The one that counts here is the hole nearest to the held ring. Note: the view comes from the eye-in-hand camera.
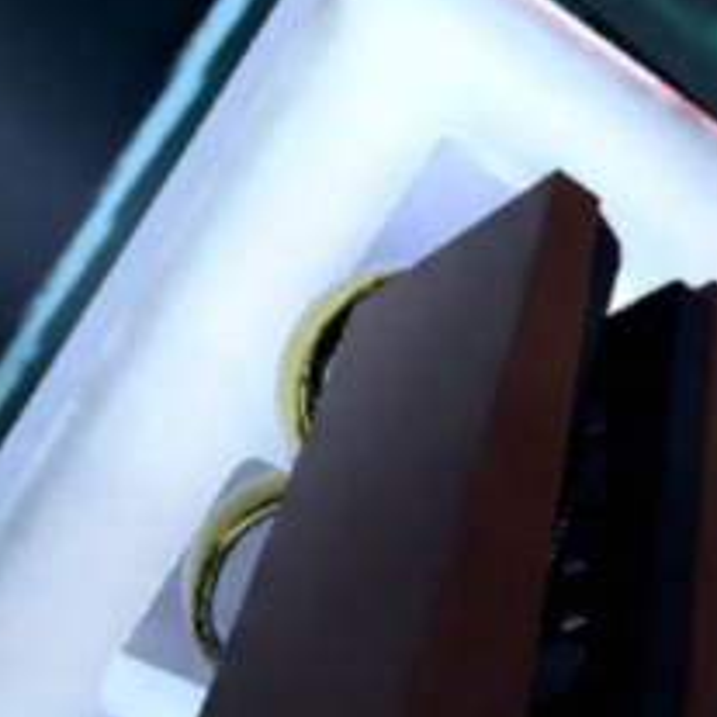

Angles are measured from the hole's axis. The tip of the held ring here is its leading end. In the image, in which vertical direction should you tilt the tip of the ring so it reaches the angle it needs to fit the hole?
Up

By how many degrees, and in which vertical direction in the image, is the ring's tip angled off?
6° down

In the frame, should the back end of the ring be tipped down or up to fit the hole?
down

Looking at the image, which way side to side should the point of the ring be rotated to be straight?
Right

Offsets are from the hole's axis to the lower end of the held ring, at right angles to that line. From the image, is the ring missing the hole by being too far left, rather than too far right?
Yes

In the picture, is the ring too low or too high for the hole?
It's too low in the picture.
